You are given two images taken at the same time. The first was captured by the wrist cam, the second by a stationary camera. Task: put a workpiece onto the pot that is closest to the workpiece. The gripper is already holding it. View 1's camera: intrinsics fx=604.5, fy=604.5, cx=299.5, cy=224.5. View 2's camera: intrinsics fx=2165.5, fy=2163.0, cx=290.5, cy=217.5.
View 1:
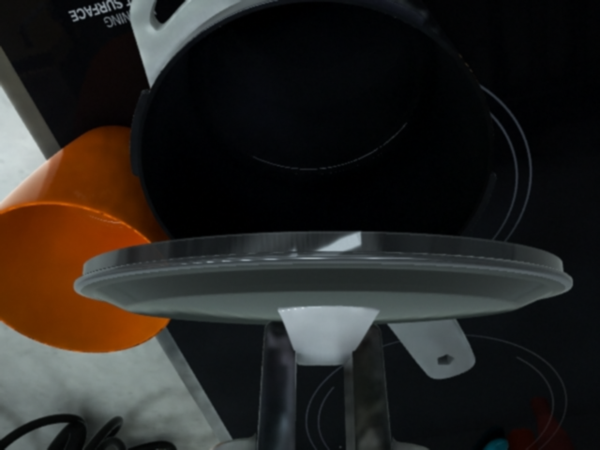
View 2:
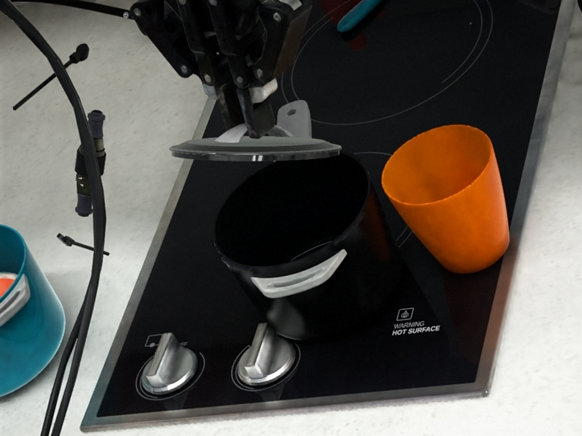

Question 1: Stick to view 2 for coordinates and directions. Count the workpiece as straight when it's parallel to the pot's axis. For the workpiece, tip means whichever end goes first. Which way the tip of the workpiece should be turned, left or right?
It should be turned to the right.
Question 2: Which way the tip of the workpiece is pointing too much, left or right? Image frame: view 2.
It points too much to the left.
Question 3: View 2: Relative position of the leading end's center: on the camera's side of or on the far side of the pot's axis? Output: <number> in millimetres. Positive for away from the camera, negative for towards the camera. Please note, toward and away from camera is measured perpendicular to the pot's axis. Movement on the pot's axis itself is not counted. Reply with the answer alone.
-4.0
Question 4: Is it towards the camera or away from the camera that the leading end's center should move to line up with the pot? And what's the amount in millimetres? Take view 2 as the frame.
4.0 mm away
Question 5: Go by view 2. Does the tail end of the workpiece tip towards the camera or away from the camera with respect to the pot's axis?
away
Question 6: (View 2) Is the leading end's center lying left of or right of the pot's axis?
left
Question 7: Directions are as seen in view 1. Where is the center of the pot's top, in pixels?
[314, 175]
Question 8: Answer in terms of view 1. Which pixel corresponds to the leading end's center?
[319, 277]
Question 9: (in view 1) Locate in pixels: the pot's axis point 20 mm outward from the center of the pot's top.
[315, 213]
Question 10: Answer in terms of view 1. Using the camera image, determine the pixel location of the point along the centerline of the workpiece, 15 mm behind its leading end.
[320, 339]
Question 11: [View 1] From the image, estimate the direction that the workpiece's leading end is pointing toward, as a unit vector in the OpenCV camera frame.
[0.00, -0.98, 0.22]
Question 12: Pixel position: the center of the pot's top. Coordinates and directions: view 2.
[290, 207]
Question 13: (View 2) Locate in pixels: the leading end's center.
[255, 154]
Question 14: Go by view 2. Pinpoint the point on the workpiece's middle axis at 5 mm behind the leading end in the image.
[255, 146]
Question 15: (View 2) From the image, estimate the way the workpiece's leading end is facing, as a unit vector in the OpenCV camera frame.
[0.00, 0.99, 0.11]
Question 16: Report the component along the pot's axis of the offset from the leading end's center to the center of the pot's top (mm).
54.5
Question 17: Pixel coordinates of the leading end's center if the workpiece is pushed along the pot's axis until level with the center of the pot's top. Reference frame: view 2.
[286, 213]
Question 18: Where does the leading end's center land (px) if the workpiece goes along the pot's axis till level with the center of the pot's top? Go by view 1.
[315, 159]
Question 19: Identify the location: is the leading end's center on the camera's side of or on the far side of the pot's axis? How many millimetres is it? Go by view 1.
6.1 mm to the camera's side
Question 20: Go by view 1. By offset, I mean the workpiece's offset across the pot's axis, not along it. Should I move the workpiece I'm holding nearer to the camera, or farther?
I should move it farther.
